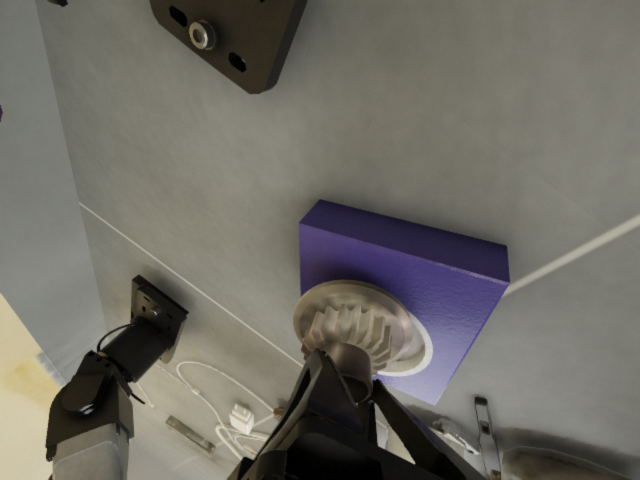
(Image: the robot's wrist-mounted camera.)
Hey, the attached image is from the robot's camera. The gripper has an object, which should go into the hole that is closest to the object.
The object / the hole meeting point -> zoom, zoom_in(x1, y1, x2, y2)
zoom_in(160, 160, 440, 440)
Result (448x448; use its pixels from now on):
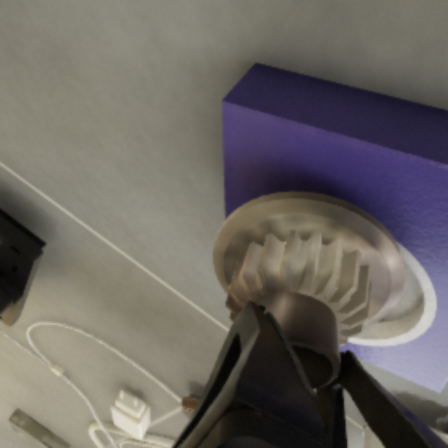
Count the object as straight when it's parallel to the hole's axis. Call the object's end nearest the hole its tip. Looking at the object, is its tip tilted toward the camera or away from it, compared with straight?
away
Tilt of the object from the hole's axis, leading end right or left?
Left
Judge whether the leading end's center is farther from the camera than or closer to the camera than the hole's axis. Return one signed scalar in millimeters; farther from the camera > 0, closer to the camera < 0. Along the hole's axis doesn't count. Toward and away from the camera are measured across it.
-23.3
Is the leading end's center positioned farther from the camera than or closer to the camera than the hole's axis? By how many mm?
Closer, 23.3 mm
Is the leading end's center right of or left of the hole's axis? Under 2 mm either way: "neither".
Left
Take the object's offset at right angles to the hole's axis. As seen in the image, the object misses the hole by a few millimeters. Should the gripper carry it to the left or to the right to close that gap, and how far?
To the right, 14.6 mm
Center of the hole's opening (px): x=334, y=282
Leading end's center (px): x=306, y=263
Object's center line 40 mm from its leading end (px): x=294, y=351
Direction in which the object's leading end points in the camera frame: [0.19, -0.54, 0.82]
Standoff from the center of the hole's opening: 13.2 mm
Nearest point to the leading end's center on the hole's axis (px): x=326, y=306
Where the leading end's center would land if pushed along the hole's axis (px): x=316, y=240
